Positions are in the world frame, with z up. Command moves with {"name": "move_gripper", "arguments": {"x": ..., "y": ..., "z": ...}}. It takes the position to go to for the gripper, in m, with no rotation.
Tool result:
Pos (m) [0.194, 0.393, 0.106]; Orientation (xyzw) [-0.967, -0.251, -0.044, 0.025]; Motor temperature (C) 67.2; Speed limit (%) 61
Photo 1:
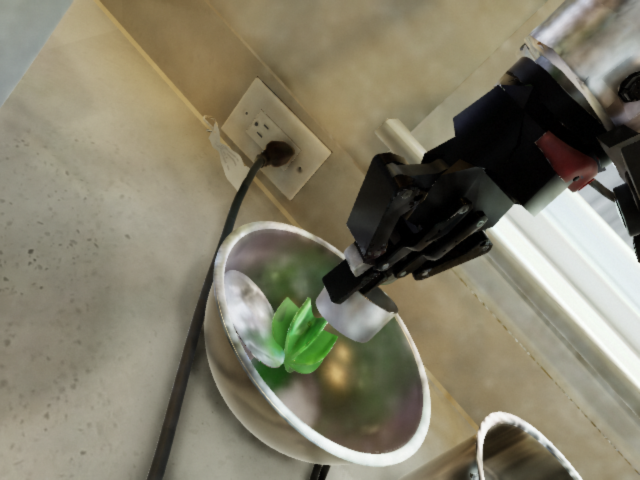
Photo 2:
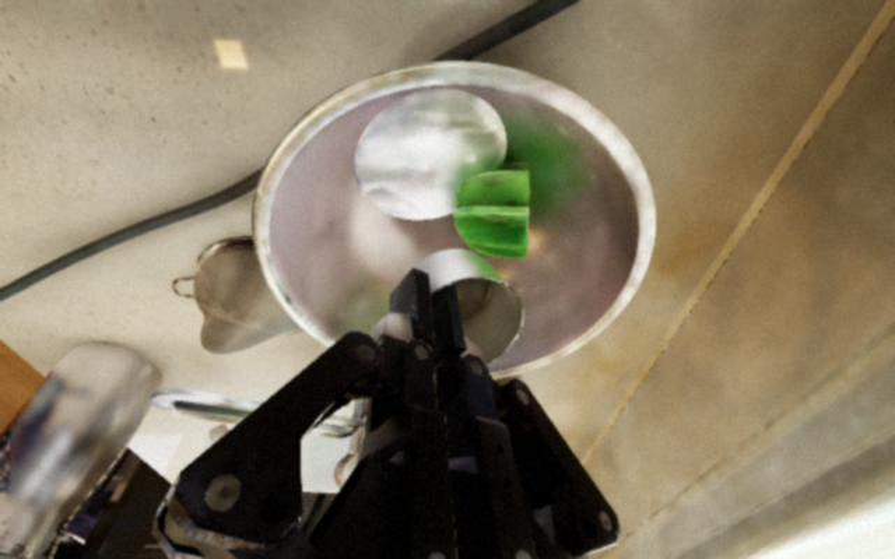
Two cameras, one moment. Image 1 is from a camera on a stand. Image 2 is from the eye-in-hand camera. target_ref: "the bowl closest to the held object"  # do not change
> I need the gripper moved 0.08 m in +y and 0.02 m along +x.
{"name": "move_gripper", "arguments": {"x": 0.214, "y": 0.473, "z": 0.106}}
